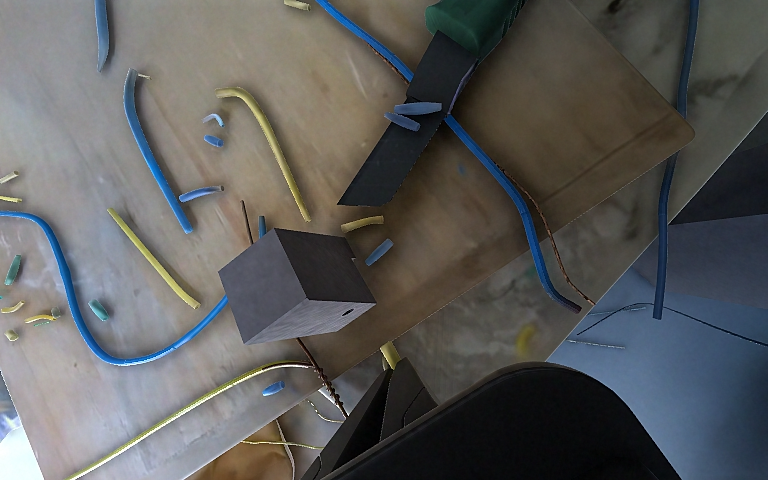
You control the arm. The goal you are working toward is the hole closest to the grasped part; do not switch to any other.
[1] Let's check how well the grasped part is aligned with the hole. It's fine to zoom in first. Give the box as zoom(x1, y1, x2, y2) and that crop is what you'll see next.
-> zoom(320, 250, 450, 380)
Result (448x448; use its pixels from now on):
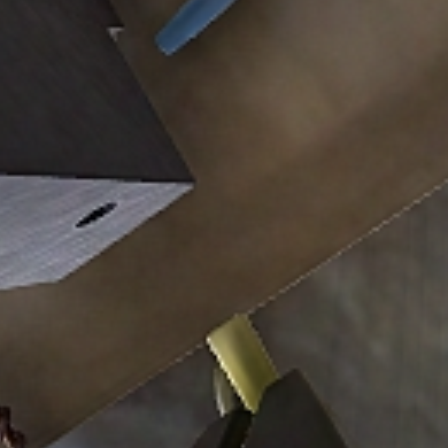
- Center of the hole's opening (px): (97, 214)
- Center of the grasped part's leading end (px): (225, 324)
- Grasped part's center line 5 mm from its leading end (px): (250, 370)
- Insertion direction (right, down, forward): [-0.51, -0.78, 0.37]
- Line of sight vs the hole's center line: 77°
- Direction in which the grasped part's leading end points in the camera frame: [-0.51, -0.77, 0.38]
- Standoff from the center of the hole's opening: 17.0 mm
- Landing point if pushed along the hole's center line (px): (143, 179)
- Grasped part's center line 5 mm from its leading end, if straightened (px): (250, 370)
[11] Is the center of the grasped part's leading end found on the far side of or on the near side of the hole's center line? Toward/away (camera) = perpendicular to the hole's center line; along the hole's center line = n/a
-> Near side
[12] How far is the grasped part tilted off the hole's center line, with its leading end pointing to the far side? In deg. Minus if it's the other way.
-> 1
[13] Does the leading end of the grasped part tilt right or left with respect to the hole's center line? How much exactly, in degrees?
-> 0°
